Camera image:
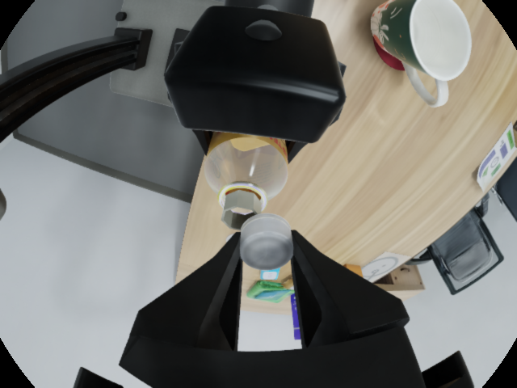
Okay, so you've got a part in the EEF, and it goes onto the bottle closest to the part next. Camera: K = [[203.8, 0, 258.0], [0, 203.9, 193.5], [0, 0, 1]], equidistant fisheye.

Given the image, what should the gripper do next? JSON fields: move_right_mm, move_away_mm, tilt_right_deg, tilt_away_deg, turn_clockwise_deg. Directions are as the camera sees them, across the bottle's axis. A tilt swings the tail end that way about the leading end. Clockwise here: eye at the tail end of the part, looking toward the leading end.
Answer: {"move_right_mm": -15.0, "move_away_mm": -4.1, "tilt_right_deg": 0, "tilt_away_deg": 15, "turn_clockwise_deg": 0}
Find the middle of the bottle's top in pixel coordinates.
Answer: (240, 219)
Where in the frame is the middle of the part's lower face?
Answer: (265, 234)
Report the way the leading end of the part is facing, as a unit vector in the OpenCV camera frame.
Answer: [0.00, -0.48, 0.88]
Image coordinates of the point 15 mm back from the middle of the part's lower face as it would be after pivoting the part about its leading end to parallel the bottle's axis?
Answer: (266, 257)
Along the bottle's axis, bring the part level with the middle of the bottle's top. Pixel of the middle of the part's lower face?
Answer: (265, 224)
